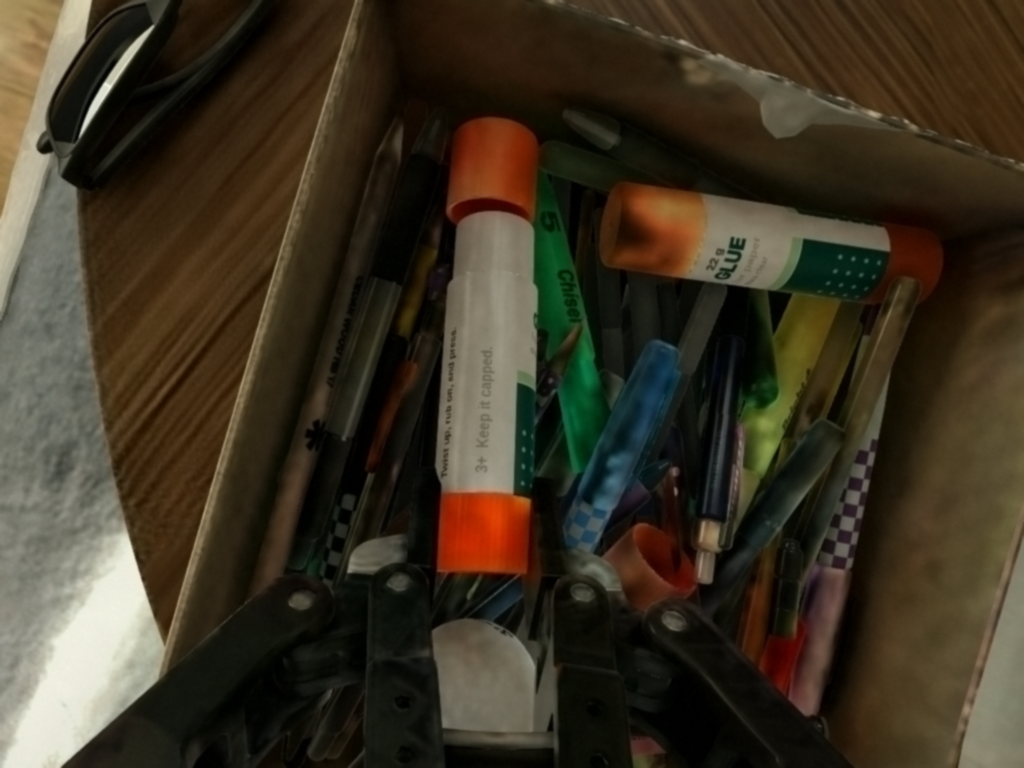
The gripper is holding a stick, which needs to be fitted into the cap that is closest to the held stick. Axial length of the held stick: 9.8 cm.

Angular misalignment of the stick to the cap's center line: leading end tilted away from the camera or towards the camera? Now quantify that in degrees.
7 deg away
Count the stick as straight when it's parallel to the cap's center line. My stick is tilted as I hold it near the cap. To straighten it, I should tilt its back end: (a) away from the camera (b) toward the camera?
a
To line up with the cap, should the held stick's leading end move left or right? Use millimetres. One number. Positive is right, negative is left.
-1.9
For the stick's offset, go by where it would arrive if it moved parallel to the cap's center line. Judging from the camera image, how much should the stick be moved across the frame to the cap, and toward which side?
1.9 mm toward the left
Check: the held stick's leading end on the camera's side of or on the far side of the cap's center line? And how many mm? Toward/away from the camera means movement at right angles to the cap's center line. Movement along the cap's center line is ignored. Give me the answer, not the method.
2.5 mm to the far side
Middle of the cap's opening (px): (490, 217)
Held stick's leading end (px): (495, 232)
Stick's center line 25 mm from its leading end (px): (491, 308)
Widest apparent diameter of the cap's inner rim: 81 px
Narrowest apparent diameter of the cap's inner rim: 34 px
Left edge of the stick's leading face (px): (456, 229)
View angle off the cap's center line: 65 deg
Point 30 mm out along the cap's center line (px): (483, 314)
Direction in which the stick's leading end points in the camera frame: [0.03, -0.95, 0.30]
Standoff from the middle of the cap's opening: 3.6 mm
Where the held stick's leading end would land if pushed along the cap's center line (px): (496, 221)
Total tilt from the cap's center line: 7 deg
